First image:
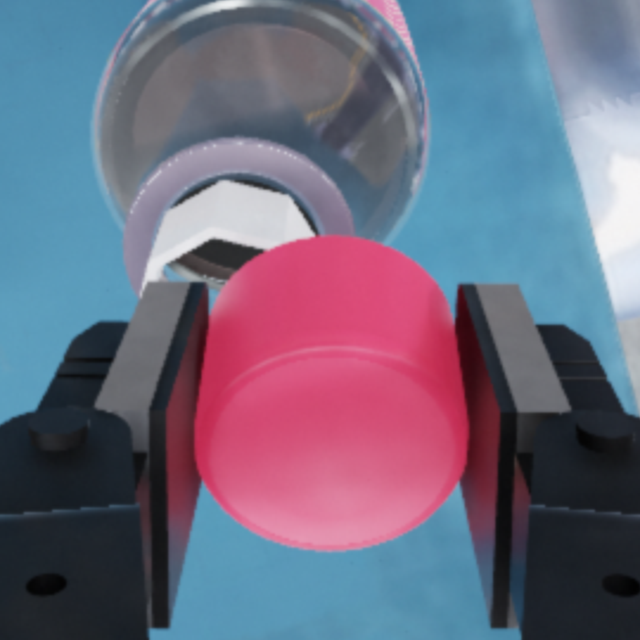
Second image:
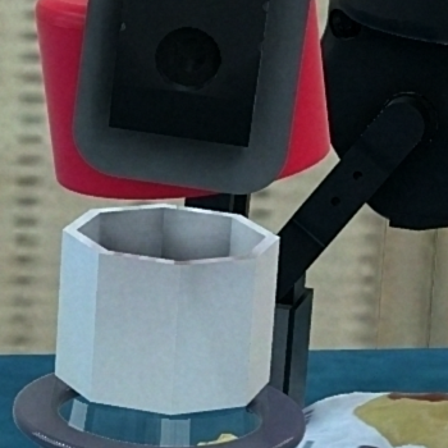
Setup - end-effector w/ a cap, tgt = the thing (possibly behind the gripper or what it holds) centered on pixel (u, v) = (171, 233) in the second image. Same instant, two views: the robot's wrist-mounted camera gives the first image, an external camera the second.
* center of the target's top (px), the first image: (227, 315)
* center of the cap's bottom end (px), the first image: (331, 341)
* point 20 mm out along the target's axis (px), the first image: (213, 390)
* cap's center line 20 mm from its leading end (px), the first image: (331, 453)
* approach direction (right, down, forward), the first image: [-0.01, -0.29, 0.96]
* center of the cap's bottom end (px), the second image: (193, 159)
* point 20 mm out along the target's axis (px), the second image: (182, 63)
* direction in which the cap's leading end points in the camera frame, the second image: [0.11, 0.96, 0.25]
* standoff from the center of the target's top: 0.0125 m
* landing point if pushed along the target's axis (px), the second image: (186, 269)
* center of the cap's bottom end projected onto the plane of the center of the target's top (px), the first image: (332, 297)

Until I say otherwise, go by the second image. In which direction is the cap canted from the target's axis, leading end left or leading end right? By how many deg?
right, 10°

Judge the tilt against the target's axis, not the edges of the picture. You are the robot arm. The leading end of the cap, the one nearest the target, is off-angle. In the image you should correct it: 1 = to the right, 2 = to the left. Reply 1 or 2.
2

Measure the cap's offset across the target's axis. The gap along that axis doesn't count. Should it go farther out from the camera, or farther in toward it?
Farther out from the camera, 13.8 mm.

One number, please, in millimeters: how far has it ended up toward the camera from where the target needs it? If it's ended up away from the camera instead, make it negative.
+13.8 mm

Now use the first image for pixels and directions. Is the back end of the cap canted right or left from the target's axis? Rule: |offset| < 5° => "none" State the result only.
none
